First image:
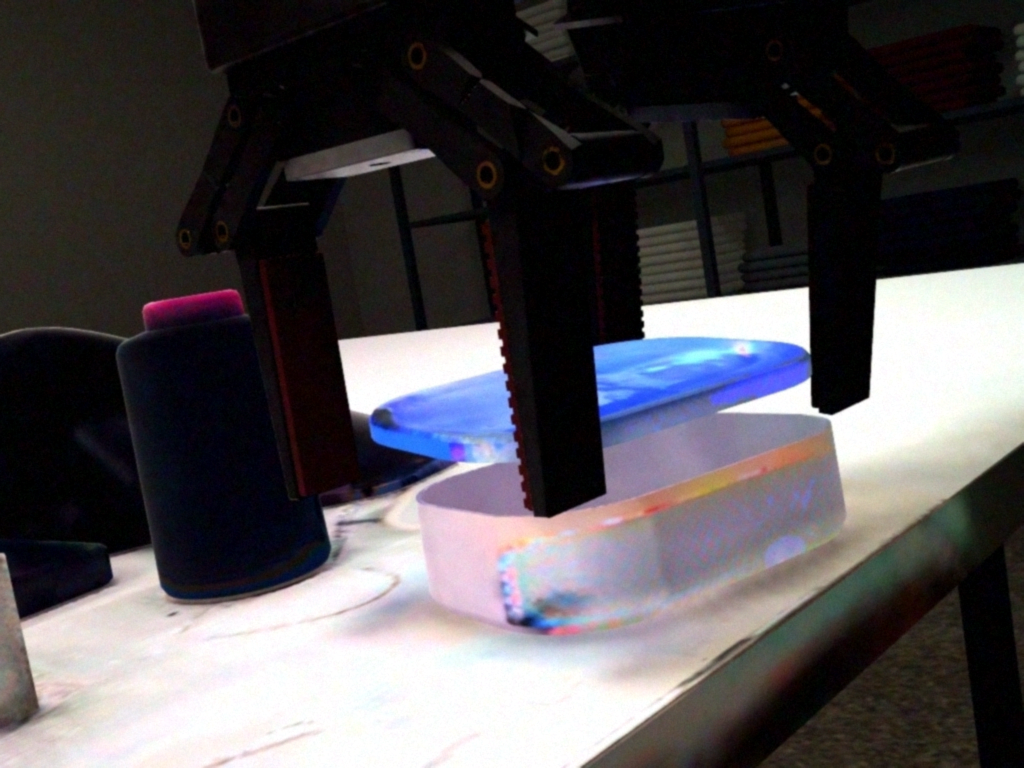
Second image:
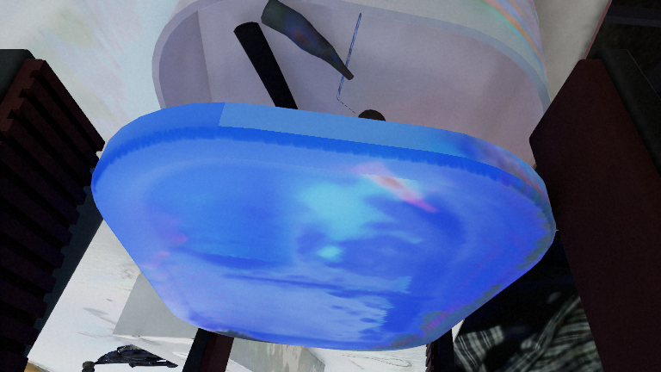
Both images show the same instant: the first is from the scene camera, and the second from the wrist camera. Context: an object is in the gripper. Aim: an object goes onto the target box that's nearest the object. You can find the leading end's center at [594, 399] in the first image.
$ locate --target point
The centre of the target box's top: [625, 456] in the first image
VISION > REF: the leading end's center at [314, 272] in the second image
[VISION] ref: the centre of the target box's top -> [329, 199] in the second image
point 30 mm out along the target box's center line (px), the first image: [611, 364]
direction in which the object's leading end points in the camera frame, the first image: [0.13, 0.97, 0.19]
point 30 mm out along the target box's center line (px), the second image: [312, 294]
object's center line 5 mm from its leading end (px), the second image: [312, 288]
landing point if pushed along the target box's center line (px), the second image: [325, 213]
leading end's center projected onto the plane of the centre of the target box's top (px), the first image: [604, 463]
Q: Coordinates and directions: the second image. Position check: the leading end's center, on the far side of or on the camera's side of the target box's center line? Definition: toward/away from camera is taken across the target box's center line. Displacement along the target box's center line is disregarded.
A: far side
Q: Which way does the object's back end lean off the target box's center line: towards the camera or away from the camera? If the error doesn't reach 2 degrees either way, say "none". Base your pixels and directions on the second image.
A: none
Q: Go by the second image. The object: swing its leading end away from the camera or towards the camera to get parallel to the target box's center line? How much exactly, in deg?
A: 0.6 degrees away
